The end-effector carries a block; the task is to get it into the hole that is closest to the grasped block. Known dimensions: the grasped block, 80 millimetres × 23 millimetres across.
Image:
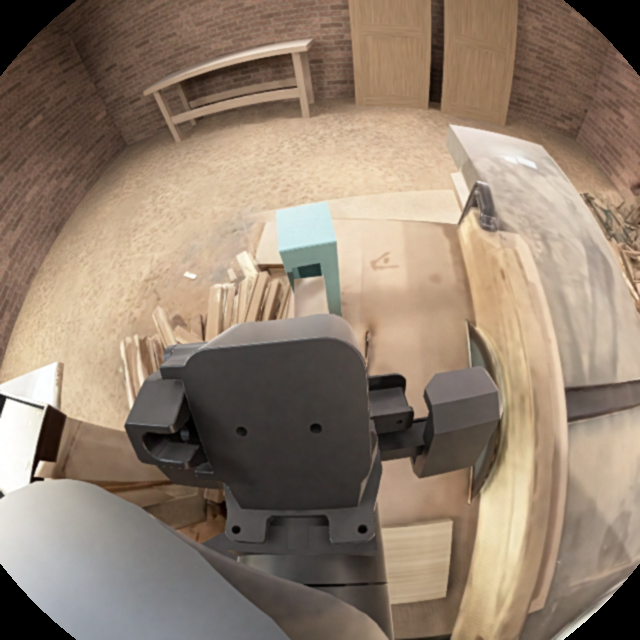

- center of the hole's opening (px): (312, 291)
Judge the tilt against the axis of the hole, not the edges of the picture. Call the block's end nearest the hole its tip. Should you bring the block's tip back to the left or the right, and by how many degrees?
The left, 4.1°
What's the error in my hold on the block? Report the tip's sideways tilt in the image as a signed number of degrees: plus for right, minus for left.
4.1°
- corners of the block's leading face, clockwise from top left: (294, 279), (323, 275), (331, 331), (308, 334)
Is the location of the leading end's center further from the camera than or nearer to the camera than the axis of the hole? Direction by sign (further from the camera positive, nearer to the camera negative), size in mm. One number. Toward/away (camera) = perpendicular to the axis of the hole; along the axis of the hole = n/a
-5.2
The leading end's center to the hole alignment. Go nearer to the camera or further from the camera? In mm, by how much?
further, 5.2 mm
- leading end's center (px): (315, 308)
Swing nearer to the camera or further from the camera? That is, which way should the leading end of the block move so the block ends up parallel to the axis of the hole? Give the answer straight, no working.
nearer
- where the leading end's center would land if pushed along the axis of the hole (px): (312, 288)
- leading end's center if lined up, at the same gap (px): (315, 311)
